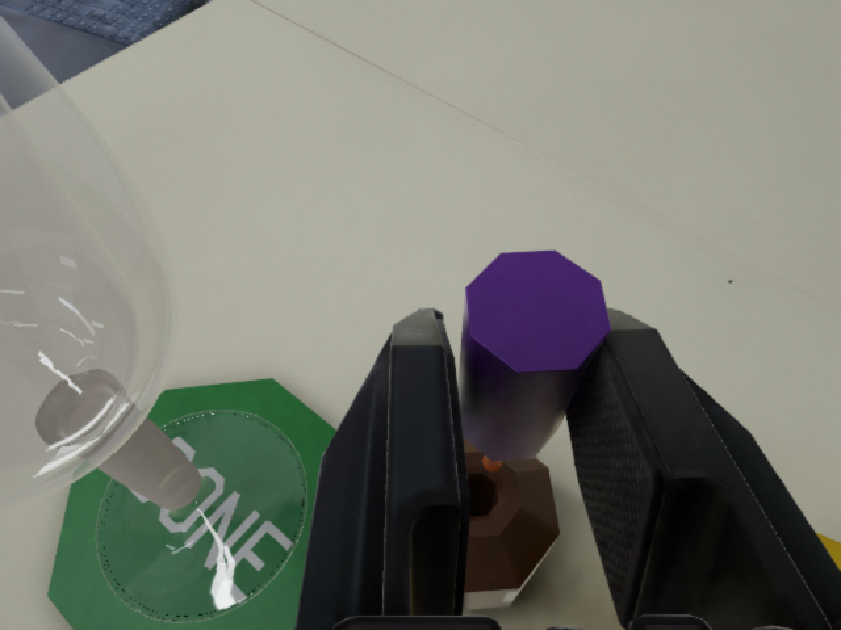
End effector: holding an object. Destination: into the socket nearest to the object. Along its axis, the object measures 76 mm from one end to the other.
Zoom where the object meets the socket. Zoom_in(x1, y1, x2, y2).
zoom_in(380, 360, 560, 540)
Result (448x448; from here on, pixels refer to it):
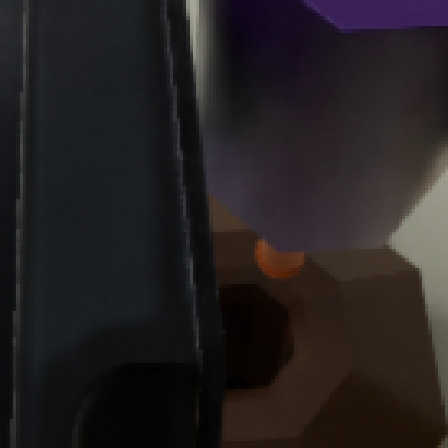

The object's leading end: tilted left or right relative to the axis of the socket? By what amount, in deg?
2° left

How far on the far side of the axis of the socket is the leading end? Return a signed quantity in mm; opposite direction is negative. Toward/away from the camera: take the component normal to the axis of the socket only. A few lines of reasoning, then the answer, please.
Leading end at (278, 260), socket at (241, 331)
Gap along the axis ≈ 17.6 mm
Pushed straight in, it lands at (268, 316)
Its miss has a component of 20.3 px farther from the camera
Scale that way ≈ 9.41 px/mm
Offset = 20.3 / 9.41 = 2.2 mm
Answer: 2.2

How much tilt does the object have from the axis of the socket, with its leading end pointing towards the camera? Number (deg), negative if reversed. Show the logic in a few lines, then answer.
If it were straight, the object would be seen about 19° from end-on
It's seen about 16° from end-on
Its upper end leans 19 - 16 = 3° closer to the camera, so its leading end points farther from the camera
Answer: -3

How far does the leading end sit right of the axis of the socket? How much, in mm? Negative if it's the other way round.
2.6
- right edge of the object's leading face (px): (300, 265)
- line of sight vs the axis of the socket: 17°
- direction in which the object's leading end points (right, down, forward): [0.02, 0.48, 0.88]
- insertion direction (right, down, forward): [0.04, 0.54, 0.84]
